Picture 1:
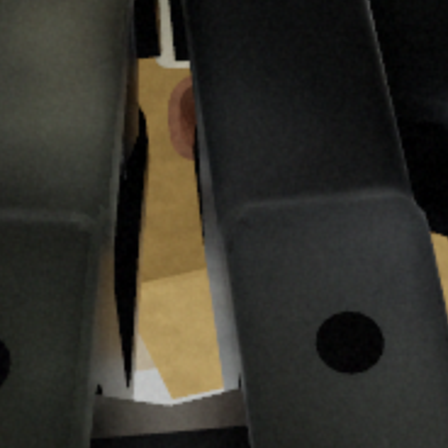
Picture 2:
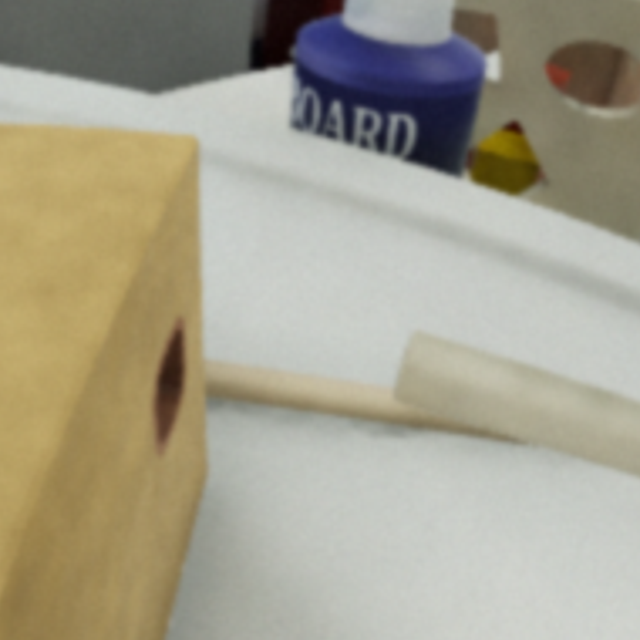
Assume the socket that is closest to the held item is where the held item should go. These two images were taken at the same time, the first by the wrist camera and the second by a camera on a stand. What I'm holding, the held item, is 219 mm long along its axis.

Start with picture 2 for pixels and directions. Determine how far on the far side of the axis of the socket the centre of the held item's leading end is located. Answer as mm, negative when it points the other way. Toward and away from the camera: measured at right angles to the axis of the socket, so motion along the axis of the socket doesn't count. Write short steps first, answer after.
Picture 2: leading end at [402, 364], socket at [170, 386]
Picture 1: leading end at [182, 46], socket at [223, 111]
Let g be the gap along the axis, d the offset away from picture 2's camera, and s the offset downward in picture 2
s ≈ -5.5 mm
In picture 2 it looks 20.6 mm out along the axis: 0.98 g + 0.21 d + 0.01 s = 20.6
In picture 1 it looks -1.6 mm across the axis (right is positive): -0.55 d + 0.84 s = -1.6
Solving: g = 22.3 mm, d = -5.5 mm
=> -5.5
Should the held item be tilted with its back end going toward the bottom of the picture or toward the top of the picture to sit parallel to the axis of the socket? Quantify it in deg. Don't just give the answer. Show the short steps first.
Leading end at [402, 364]
10 mm back along its center line: [505, 396]
If it were straight, that would be at [506, 381]
The difference has a component of 15.0 px toward the bottom of the picture
At about 10.76 px/mm, that's 15.0 / 10.76 = 1.4 mm
Its back end leans asin(1.4 / 10) = 8° that way, so its leading end points toward the top of the picture
=> 8° up
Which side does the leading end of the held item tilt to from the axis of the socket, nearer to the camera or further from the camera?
further
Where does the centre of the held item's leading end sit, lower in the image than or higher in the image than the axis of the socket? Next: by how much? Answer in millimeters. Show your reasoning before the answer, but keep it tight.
Leading end at [402, 364], socket at [170, 386]
Gap along the axis ≈ 22.3 mm
Pushed straight in, it lands at [167, 329]
Its miss has a component of 55.8 px toward the top of the picture
Scale that way ≈ 10.22 px/mm
Offset = 55.8 / 10.22 = 5.5 mm
=> 5.5 mm higher
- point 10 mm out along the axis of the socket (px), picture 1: [203, 59]
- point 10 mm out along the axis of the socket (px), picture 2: [267, 400]
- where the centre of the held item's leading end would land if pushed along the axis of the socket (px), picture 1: [229, 166]
